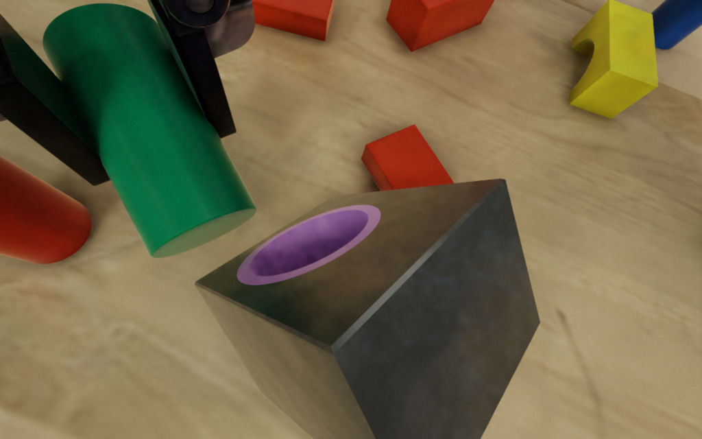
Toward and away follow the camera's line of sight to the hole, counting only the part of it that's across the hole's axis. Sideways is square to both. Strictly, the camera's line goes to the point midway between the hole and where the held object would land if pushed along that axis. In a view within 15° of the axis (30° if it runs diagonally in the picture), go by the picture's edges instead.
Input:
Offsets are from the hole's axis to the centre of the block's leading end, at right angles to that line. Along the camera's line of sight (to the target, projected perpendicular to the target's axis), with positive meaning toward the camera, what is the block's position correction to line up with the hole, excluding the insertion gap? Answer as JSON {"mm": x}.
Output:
{"mm": 17}

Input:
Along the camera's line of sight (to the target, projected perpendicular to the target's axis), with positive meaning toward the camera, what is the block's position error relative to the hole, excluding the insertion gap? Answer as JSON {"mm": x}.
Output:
{"mm": -17}

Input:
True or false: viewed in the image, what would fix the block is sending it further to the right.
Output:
True

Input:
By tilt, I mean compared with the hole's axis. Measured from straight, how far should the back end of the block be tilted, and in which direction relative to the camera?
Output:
20°, toward the camera

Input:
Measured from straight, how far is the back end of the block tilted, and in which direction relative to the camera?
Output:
20°, away from the camera

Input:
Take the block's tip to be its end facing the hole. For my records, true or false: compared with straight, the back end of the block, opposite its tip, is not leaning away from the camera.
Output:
False
